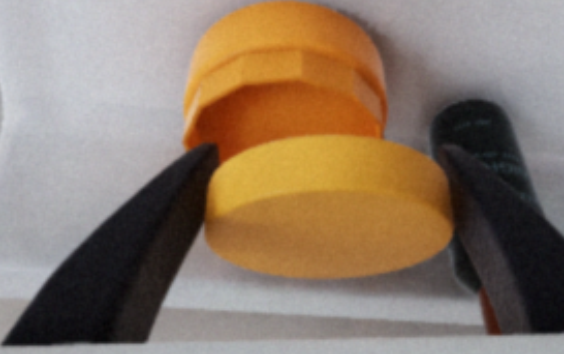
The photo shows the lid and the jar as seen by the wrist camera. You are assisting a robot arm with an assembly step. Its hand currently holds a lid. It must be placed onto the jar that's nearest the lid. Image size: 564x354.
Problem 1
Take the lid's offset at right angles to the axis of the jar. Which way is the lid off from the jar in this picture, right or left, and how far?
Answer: Right, 13.8 mm

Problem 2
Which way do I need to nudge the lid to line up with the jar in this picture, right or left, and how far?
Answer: Left, 13.8 mm

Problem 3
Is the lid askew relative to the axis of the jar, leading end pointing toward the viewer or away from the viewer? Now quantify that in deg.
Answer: toward, 12°

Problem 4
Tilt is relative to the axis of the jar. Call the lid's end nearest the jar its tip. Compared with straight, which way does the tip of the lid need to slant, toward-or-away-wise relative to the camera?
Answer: Away from the camera

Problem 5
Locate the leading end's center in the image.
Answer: (329, 192)

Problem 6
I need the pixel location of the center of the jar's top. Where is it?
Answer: (286, 151)

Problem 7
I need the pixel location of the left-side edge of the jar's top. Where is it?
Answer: (183, 152)

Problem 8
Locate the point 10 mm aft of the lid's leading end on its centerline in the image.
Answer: (329, 222)

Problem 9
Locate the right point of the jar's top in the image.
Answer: (386, 151)

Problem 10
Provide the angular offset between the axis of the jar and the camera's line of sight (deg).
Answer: 49°

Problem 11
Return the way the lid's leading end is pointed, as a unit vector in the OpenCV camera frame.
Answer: [-0.03, -0.84, 0.54]

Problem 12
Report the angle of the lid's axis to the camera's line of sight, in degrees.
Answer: 65°

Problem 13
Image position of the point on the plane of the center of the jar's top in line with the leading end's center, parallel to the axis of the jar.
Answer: (327, 151)

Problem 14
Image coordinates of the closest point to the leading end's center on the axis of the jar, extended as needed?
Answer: (284, 193)
